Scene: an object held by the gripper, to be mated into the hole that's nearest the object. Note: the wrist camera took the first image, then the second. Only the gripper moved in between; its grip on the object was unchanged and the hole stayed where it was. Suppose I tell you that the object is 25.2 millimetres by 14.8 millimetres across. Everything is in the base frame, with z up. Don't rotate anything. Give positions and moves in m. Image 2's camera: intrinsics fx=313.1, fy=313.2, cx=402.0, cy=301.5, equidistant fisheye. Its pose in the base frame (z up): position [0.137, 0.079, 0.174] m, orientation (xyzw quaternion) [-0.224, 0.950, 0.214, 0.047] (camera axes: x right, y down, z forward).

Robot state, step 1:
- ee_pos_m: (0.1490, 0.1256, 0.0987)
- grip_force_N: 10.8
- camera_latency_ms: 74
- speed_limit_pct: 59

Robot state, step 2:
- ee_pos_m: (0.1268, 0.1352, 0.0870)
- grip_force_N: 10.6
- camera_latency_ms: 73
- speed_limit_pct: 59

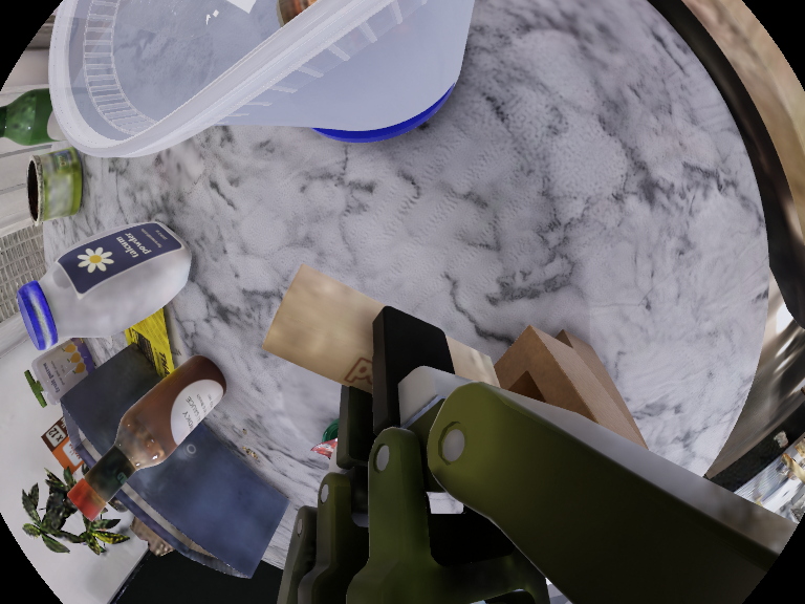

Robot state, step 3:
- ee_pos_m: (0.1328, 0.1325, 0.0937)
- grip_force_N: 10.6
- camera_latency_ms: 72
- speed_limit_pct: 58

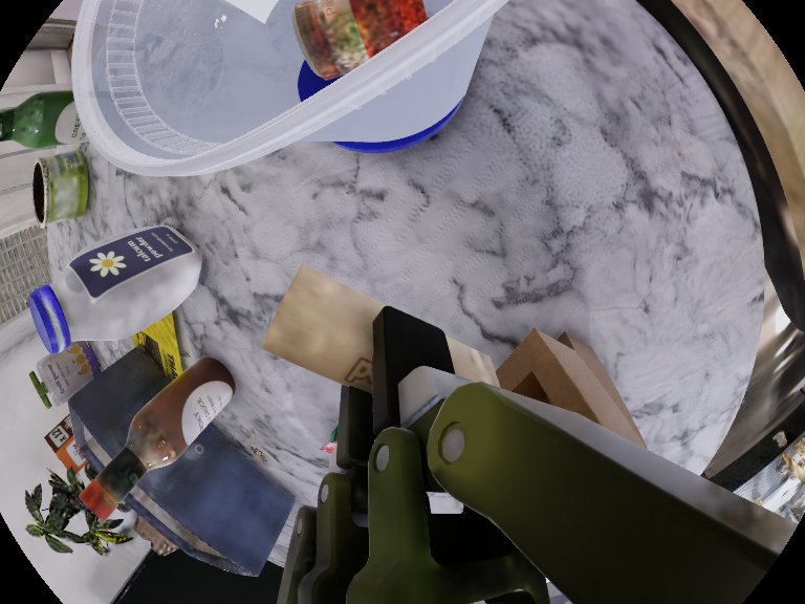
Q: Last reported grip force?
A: 10.6 N
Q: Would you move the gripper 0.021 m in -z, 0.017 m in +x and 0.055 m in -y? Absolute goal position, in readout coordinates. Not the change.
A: (0.1498, 0.0775, 0.0727)
